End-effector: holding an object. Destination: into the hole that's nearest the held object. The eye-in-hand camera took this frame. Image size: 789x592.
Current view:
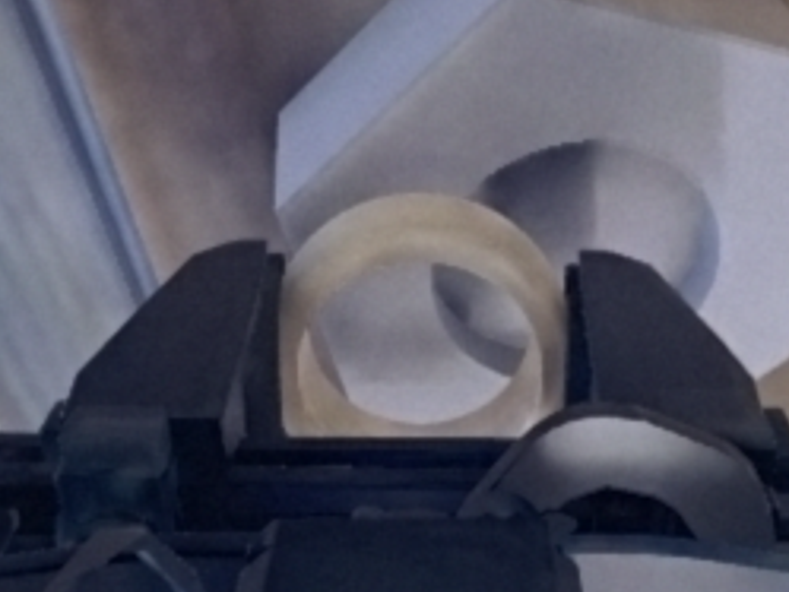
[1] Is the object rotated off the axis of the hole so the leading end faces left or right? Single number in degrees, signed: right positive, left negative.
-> 2
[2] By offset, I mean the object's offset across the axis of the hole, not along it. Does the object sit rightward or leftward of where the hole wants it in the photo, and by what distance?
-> Leftward, 24.2 mm
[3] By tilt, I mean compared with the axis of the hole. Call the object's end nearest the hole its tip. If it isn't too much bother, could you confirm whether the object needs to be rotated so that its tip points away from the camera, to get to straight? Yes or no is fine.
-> No
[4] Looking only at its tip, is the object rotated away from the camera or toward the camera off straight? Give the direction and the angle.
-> Away from the camera, 12°
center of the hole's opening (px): [575, 272]
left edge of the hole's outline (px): [434, 306]
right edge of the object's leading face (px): [559, 294]
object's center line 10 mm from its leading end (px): [419, 357]
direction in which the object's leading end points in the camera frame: [0.00, -0.47, 0.88]
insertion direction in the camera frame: [-0.08, -0.63, 0.77]
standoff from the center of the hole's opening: 8.4 mm
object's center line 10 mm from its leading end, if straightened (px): [425, 369]
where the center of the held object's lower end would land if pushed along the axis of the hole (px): [415, 292]
